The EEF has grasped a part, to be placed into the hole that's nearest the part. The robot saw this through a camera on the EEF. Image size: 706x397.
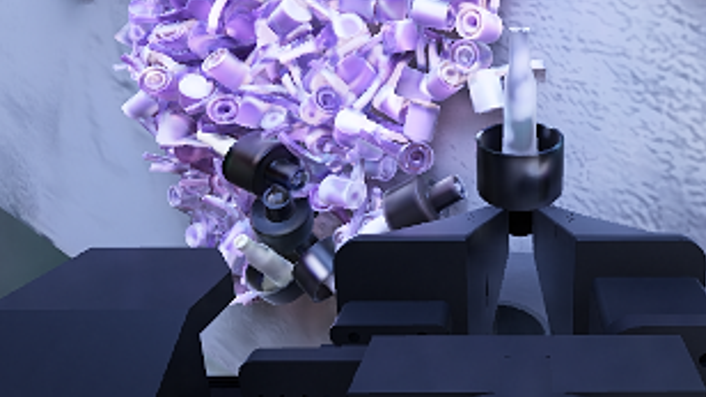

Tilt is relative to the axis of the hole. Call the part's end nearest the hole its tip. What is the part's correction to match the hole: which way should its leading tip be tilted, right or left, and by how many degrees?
Left, 5.8 degrees
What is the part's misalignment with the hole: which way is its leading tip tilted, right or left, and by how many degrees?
Right, 5.8 degrees
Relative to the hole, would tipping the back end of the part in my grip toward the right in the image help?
Yes
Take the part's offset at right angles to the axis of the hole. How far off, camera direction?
17 mm too far from the camera.
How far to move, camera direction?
17 mm toward the camera.
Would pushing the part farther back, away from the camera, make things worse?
Yes
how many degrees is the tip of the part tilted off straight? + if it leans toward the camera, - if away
-13.8°
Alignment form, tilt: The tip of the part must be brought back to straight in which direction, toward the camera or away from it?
The tip must be brought back 13.8° toward the camera.
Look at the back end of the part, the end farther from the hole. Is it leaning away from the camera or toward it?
Toward it
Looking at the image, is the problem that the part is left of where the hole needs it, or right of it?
It's right of it.
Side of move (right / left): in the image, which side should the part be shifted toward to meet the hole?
Left
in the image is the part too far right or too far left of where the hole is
too far right
